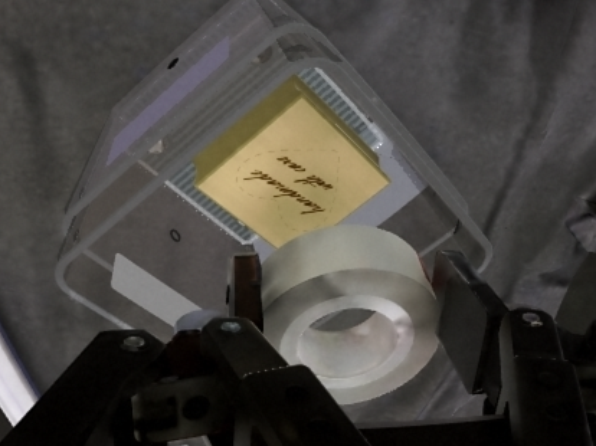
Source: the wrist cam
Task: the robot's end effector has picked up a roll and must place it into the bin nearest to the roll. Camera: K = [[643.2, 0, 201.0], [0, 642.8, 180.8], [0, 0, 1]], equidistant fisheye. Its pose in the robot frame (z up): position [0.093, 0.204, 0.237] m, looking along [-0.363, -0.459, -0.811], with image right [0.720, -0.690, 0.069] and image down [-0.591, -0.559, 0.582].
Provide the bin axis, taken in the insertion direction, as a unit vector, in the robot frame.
[0.00, 0.00, -1.00]

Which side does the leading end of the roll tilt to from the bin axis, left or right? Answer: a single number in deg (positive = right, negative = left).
+4

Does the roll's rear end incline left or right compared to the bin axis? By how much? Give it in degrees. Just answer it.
Left, 4°

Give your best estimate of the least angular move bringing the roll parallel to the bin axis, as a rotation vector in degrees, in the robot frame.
[6, 1, 0]

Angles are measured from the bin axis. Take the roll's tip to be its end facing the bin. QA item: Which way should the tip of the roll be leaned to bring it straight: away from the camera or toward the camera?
The tip should be leaned 5° toward the camera.

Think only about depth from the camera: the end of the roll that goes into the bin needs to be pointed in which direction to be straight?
Toward the camera

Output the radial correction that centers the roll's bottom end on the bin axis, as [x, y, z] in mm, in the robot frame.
[-6.1, 14.8, 0.0]

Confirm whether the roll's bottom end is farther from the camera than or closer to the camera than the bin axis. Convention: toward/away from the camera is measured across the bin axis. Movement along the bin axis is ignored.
Farther

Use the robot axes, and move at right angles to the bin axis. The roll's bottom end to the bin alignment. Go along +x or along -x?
-x

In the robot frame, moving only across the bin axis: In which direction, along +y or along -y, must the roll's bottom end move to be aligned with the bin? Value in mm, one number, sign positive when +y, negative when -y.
+14.8

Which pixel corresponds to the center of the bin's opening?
(287, 271)

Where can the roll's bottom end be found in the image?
(338, 297)

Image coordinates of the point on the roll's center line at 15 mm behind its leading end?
(345, 334)

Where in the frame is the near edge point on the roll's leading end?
(320, 226)

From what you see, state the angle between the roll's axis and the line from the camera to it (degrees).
44°

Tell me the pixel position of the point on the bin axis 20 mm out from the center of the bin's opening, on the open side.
(299, 323)

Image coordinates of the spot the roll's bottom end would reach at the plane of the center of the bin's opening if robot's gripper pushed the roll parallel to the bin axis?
(333, 284)

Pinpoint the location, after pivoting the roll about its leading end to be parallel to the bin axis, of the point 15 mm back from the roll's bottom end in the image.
(349, 336)

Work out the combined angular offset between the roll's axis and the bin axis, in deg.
6°
